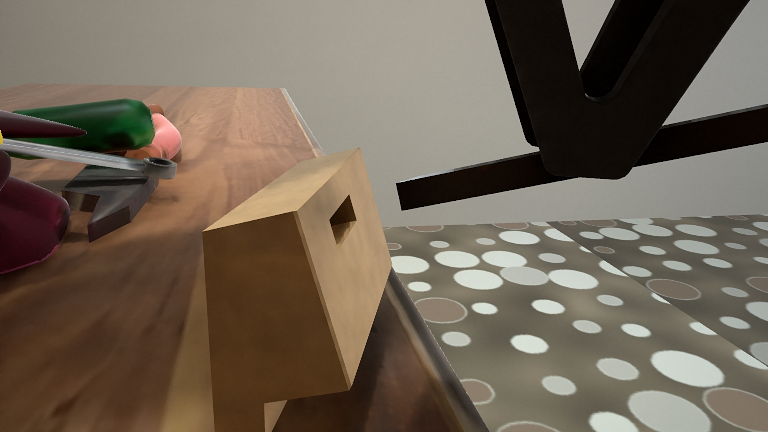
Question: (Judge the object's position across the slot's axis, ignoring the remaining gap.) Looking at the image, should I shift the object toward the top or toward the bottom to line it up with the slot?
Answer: Shift it toward the bottom of the image.
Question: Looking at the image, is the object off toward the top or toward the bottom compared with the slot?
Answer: It's off toward the top of the image.
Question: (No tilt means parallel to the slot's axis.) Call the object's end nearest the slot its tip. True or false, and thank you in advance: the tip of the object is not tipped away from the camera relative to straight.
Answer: False
